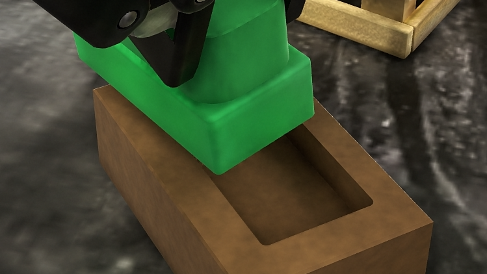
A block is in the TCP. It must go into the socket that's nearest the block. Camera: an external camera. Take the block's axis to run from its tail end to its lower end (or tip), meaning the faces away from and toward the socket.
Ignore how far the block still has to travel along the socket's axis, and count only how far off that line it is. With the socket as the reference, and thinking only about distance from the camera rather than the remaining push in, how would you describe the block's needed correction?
Closer to the camera
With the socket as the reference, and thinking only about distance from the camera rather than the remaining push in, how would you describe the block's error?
Further from the camera than the target
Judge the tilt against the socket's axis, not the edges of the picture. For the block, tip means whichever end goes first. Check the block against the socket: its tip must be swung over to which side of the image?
Left
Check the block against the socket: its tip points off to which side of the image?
Right
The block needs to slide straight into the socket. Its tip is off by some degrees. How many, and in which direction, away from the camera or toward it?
4 degrees, away from the camera.
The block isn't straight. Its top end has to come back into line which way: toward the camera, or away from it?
away
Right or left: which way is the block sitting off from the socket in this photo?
left
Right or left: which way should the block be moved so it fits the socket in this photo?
right
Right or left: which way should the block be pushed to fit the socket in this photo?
It should be pushed to the right.
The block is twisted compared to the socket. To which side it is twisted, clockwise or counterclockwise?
Counterclockwise
